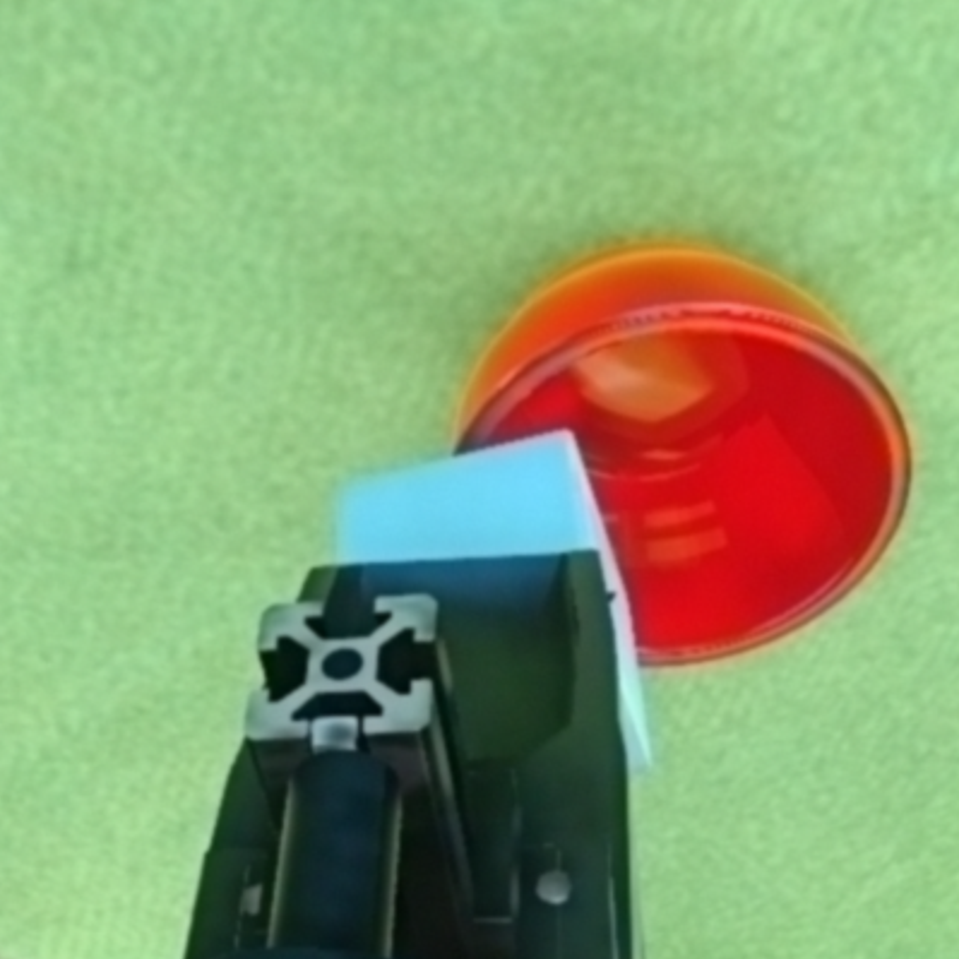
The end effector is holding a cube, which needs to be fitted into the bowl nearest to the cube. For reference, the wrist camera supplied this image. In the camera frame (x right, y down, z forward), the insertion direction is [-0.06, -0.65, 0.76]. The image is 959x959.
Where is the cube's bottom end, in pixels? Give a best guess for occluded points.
[486, 540]
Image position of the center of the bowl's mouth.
[677, 505]
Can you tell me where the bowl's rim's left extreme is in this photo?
[468, 538]
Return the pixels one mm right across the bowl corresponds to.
10.0
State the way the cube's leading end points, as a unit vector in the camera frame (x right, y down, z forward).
[-0.05, -0.66, 0.75]
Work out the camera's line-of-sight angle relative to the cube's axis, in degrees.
43
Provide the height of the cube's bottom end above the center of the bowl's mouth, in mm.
3.1
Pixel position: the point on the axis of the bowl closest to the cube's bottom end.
[682, 526]
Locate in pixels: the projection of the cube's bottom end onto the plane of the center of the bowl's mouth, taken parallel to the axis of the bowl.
[484, 519]
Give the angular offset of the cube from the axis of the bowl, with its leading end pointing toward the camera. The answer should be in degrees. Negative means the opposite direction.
+1
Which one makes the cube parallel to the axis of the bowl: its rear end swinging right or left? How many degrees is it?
1° right
